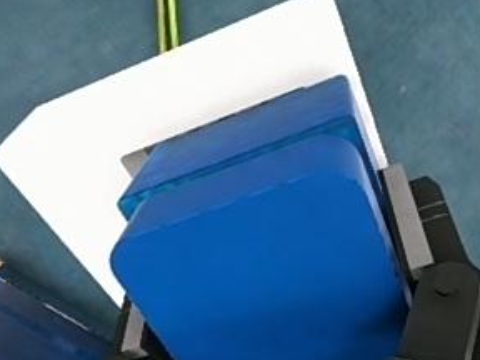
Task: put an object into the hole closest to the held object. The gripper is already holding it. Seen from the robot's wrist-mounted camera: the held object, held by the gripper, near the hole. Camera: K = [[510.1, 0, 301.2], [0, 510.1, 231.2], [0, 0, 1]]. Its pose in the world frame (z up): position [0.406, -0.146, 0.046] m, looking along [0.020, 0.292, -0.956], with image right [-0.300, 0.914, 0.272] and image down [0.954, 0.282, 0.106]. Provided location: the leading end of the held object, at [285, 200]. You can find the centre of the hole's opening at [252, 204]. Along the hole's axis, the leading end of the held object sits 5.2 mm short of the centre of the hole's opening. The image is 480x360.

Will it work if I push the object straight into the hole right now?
No. Swing the object's rear end 3 degrees right and 5 degrees to the far side, pivoting on its leading end. Shift the object 11 mm left and 6 mm to the far side. Then guide it straight in.
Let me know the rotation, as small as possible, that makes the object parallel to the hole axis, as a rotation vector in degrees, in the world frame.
[-4, 4, 3]
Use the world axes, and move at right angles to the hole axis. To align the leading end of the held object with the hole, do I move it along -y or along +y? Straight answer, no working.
-y
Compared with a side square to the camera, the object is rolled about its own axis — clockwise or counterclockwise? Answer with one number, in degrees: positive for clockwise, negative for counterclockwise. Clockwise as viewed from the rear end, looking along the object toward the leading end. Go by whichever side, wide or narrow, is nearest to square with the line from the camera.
-29
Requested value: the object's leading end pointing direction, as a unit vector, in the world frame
[-0.49, 0.13, -0.86]
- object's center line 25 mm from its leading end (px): [281, 242]
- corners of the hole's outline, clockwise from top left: [117, 157], [307, 84], [370, 244], [211, 293]
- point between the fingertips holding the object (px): [281, 230]
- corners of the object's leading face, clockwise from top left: [151, 147], [346, 71], [407, 247], [239, 298]
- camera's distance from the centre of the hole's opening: 17.1 cm
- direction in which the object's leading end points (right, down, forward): [0.03, -0.53, 0.85]
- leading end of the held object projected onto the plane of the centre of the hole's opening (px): [285, 191]
